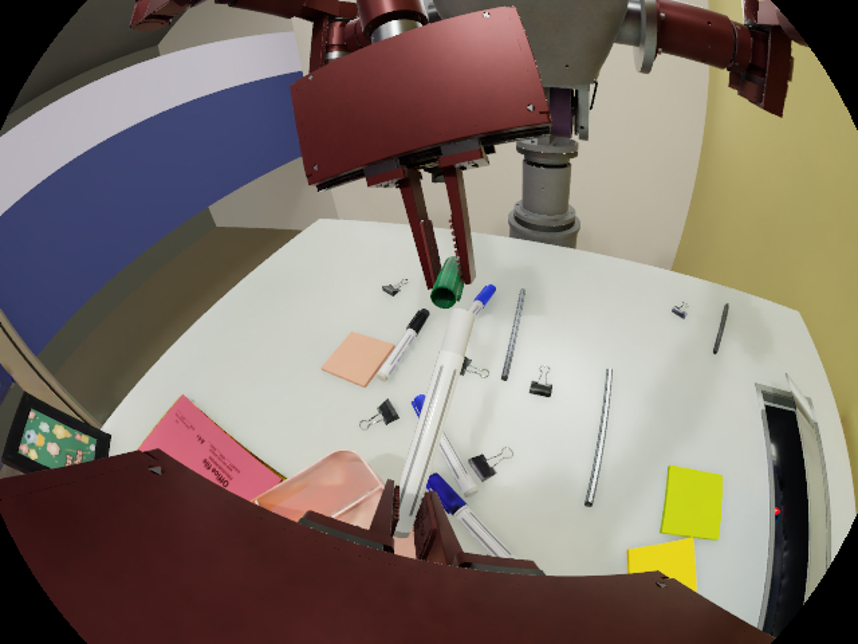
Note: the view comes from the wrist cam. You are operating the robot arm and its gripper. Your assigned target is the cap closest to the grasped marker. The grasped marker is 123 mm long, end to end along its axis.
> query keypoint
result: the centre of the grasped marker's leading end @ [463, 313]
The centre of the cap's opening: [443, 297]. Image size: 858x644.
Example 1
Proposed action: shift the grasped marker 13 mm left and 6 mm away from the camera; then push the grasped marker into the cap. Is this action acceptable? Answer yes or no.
No. Swing the grasped marker's tail end 34° towards the camera, pivoting on its leading end. Then make that move, and push it straight in.
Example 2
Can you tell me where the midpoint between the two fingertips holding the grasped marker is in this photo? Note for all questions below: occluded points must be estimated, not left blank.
[405, 504]
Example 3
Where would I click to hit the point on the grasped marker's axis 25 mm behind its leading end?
[451, 356]
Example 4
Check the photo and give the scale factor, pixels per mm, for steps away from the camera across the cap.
1.4
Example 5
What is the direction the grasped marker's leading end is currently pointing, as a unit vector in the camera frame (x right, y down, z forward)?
[0.29, -0.92, 0.28]
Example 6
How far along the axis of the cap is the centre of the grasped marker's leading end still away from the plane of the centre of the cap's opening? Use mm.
17 mm
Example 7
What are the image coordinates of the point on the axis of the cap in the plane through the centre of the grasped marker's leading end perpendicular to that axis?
[437, 315]
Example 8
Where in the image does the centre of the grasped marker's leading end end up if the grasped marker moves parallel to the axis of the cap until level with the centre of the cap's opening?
[467, 296]
